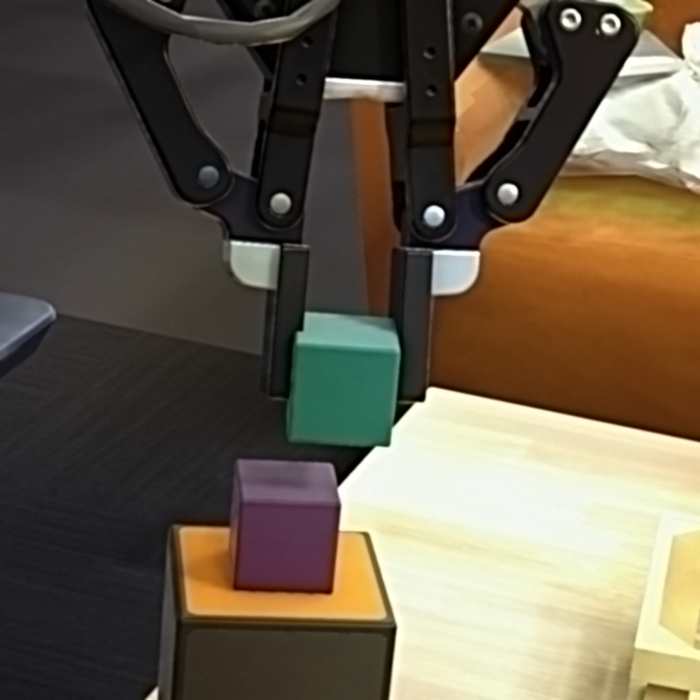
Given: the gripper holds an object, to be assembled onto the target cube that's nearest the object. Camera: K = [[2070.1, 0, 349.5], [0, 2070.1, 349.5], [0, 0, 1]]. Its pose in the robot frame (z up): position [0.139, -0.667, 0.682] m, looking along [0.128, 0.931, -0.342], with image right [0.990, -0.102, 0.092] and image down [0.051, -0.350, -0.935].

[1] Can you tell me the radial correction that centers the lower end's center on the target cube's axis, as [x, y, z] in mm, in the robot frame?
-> [-10.8, 3.2, 0.0]
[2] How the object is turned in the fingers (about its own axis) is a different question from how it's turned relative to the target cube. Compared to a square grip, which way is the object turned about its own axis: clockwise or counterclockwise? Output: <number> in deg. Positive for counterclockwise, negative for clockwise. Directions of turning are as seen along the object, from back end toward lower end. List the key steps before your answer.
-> Across its lower end, its midline runs from (286, 423) to (388, 430)
Square in the fingers, that would run from (287, 425) to (388, 428)
So it's rolled about 5° clockwise
So: -5
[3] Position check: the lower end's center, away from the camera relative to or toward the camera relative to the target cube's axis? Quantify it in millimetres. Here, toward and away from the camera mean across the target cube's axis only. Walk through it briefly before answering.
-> Lower end at (337, 427), target cube at (287, 480)
Gap along the axis ≈ 16.3 mm
Pushed straight on, it lands at (331, 487)
Its miss has a component of 2.9 px toward the camera
Scale that way ≈ 1.62 px/mm
Offset = 2.9 / 1.62 = 1.8 mm
So: 1.8 mm toward
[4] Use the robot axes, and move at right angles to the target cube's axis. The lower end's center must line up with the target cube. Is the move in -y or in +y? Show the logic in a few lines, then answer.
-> Move right ≈ -11.1 mm, along [0.99, -0.12, 0.00]
Move away from the camera ≈ 1.8 mm, along [0.12, 0.99, 0.00]
y: -11.1 × -0.12 + 1.8 × 0.99 = 3.1 mm
So: +y
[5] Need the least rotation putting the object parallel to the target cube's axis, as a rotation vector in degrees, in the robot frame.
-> [1, 0, 0]
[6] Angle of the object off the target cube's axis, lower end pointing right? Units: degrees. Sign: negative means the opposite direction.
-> 1
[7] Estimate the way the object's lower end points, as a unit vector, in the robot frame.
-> [0.01, -0.02, -1.00]
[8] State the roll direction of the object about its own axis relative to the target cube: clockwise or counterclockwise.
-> Clockwise
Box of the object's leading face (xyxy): [286, 405, 391, 449]
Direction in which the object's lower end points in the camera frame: [-0.08, 0.94, 0.32]
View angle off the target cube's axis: 66°
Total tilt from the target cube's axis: 1°
